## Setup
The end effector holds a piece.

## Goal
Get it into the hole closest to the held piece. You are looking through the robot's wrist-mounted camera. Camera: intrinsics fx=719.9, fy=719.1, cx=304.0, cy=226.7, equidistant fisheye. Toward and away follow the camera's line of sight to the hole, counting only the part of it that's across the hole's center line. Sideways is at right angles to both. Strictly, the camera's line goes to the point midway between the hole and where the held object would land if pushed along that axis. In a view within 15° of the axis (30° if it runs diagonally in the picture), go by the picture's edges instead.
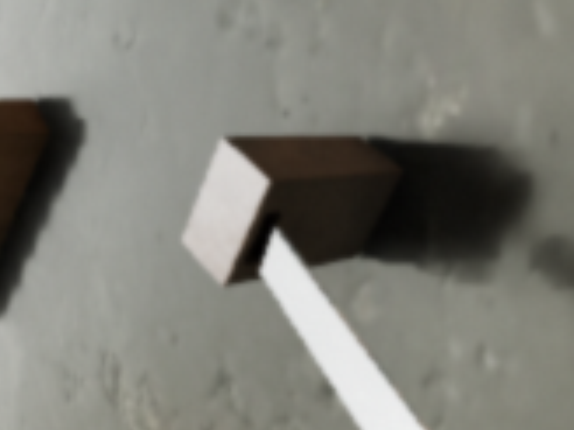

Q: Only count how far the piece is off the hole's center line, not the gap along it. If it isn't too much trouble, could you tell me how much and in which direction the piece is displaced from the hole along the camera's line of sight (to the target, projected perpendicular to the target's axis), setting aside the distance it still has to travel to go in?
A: 6.6 mm toward the camera

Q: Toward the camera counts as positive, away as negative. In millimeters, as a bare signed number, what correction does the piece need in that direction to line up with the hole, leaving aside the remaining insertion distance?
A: -6.6

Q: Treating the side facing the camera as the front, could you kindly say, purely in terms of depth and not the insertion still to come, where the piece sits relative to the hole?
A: In front of it

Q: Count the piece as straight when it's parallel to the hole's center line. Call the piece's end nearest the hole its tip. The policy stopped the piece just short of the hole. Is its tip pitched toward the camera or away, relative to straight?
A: Its tip is pitched away from the camera.

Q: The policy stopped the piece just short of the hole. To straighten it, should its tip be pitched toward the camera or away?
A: Its tip should be pitched toward the camera.

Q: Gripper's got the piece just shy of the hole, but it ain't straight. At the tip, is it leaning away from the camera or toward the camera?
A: Away
